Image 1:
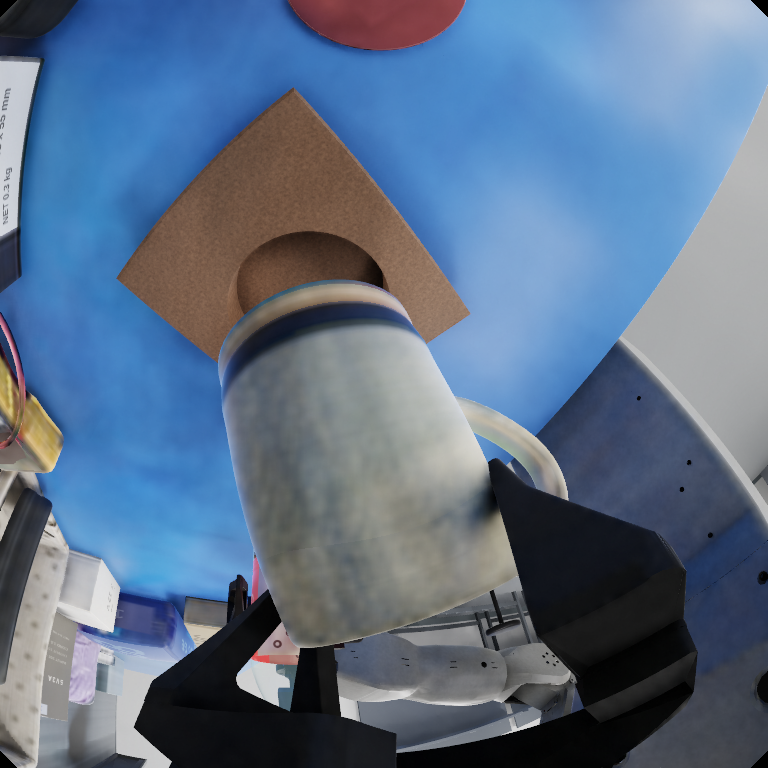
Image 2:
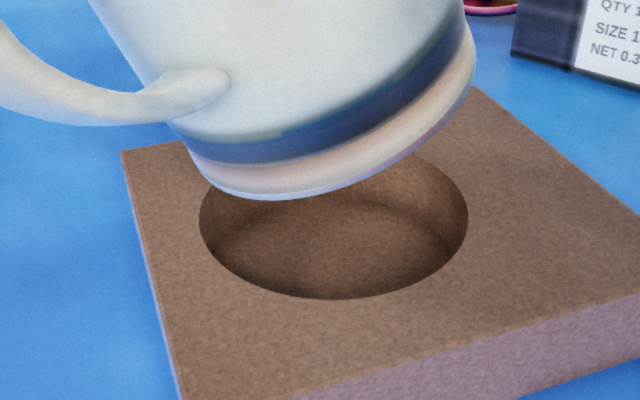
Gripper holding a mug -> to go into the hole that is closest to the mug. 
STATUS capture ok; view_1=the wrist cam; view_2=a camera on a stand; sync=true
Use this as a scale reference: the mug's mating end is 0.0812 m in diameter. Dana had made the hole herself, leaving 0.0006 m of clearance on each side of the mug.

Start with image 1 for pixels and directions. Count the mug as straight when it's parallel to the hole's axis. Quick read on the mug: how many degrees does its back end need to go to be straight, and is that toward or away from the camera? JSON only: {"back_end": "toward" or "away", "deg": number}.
{"back_end": "toward", "deg": 16}

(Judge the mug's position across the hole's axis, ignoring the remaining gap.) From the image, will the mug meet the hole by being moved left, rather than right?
Yes

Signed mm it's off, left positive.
-4.1 mm

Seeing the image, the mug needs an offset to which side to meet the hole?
The left

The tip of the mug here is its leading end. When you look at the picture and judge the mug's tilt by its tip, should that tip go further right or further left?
The tip should go further right.

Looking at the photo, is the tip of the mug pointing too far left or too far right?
It's pointing too far left.

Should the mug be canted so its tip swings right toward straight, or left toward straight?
Right
